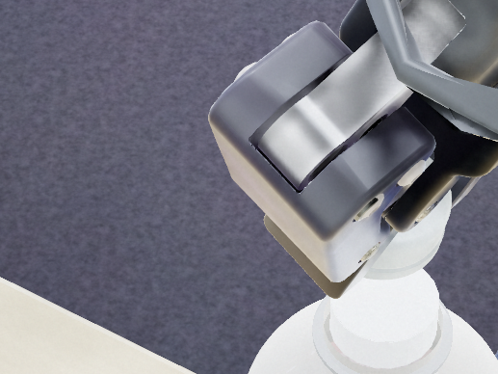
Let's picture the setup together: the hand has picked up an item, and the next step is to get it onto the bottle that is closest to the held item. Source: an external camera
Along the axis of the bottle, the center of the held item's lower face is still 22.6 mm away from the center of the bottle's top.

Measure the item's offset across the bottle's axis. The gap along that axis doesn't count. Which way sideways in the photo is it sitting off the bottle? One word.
left
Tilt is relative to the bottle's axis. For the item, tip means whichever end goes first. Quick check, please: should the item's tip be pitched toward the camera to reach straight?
Yes
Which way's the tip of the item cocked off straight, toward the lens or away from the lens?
Away
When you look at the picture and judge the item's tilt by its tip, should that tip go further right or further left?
The tip should go further right.
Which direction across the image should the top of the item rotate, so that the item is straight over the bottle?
Left
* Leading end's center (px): [372, 219]
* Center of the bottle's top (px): [384, 297]
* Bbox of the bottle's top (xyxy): [330, 255, 439, 341]
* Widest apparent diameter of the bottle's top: 109 px
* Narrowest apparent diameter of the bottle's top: 86 px
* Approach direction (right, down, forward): [-0.01, 0.67, 0.74]
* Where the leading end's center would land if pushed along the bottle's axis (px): [368, 290]
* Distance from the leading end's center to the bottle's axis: 3.9 mm
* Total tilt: 11.5°
